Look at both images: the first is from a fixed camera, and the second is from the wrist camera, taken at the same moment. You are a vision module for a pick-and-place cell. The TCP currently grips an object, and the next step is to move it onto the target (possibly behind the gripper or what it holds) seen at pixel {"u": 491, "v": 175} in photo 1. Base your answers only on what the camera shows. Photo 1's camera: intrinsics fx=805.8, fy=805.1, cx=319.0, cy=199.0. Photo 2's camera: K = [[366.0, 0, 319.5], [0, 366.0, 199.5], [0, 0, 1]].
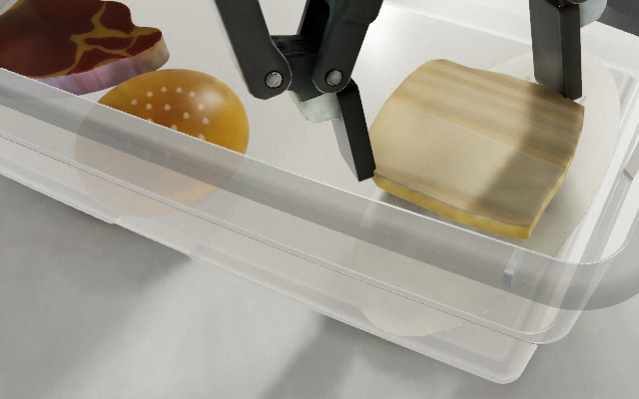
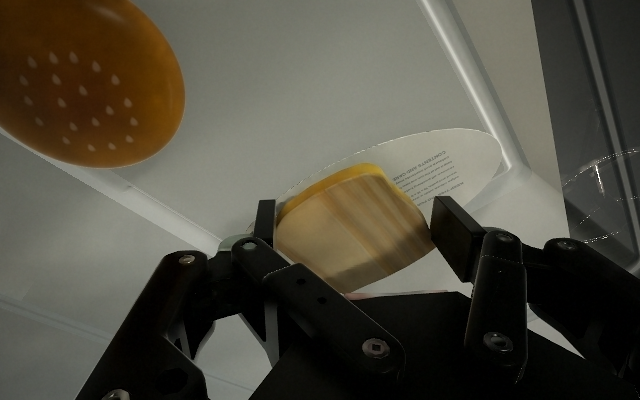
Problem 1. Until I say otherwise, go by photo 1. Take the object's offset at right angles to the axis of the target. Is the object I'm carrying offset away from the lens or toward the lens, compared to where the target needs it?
It's offset away from the lens.

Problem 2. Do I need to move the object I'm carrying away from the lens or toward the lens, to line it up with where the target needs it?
I need to move it toward the lens.

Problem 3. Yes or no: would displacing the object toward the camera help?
Yes

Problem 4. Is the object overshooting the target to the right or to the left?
left

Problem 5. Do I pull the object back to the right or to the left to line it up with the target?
right
